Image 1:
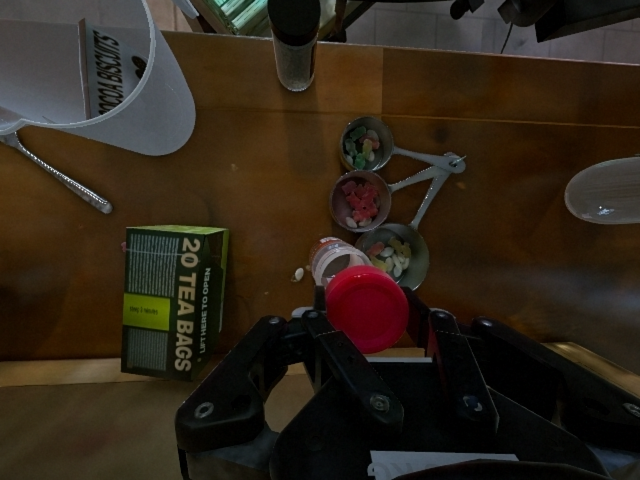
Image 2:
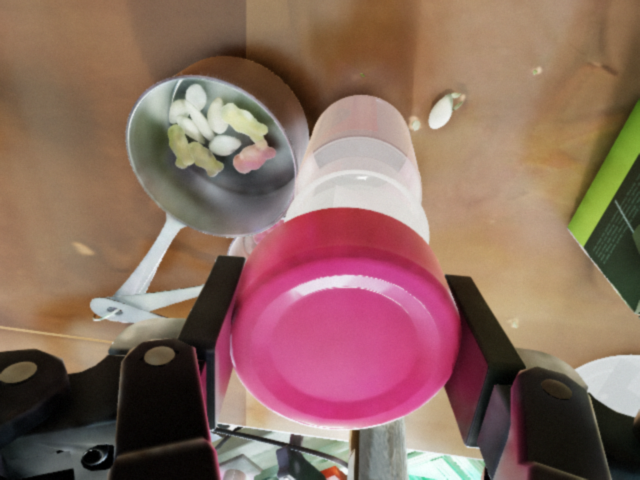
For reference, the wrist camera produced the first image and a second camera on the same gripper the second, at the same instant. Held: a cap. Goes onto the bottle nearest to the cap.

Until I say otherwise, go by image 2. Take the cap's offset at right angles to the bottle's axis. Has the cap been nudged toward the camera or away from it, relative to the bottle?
Toward it
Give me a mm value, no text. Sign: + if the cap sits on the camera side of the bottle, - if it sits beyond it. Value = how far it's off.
8.0
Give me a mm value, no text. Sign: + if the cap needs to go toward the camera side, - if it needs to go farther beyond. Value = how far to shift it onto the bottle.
-8.0
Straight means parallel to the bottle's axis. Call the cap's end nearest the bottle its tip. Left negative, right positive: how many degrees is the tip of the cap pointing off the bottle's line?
-5°
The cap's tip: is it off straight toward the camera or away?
Away, by 3°.
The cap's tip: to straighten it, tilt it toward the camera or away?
Toward, by 3°.
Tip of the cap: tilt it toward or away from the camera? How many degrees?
Toward, 3°
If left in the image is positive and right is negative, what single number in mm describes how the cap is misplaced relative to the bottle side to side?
+2.7 mm
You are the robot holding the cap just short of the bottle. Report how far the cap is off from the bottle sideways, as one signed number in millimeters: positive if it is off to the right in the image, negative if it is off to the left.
-2.7 mm
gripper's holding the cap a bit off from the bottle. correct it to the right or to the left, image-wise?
to the right
